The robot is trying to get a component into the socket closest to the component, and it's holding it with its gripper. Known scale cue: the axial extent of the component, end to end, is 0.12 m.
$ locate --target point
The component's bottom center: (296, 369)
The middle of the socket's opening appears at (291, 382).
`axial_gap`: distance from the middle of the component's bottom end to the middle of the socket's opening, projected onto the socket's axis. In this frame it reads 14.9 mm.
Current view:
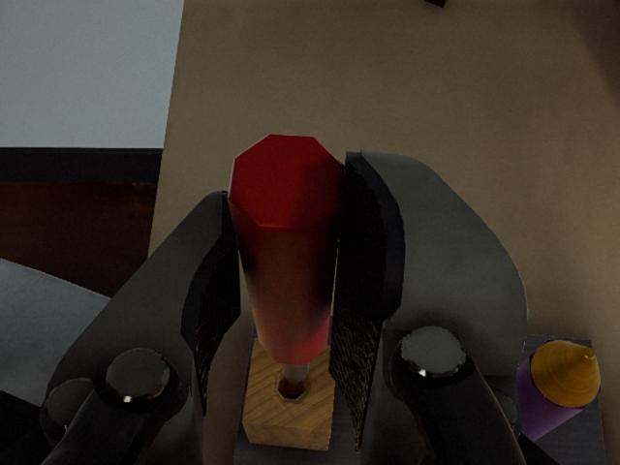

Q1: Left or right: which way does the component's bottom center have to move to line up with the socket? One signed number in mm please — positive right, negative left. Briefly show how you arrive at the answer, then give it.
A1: Bottom at (296, 369), socket at (291, 382)
Gap along the axis ≈ 14.9 mm
Pushed straight in, it lands at (296, 382)
Its miss has a component of 5.1 px right
Scale that way ≈ 2.9 px/mm
Offset = 5.1 / 2.9 = 1.8 mm
=> -1.8

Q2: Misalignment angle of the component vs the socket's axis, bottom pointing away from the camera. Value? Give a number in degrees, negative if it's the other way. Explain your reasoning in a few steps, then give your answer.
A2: If it were straight, the component would be seen about 17° from end-on
It's seen about 14° from end-on
Its tail end leans 17 - 14 = 3° toward the camera, so its bottom points away from the camera
=> +3

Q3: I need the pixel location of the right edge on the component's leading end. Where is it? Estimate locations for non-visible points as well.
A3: (309, 368)

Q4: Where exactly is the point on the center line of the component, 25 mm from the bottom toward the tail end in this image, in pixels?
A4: (294, 348)

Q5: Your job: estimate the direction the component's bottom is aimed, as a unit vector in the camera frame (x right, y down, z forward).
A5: [-0.01, 0.44, 0.90]

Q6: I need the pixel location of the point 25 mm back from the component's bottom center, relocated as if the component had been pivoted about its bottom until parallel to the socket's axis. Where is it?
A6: (295, 343)
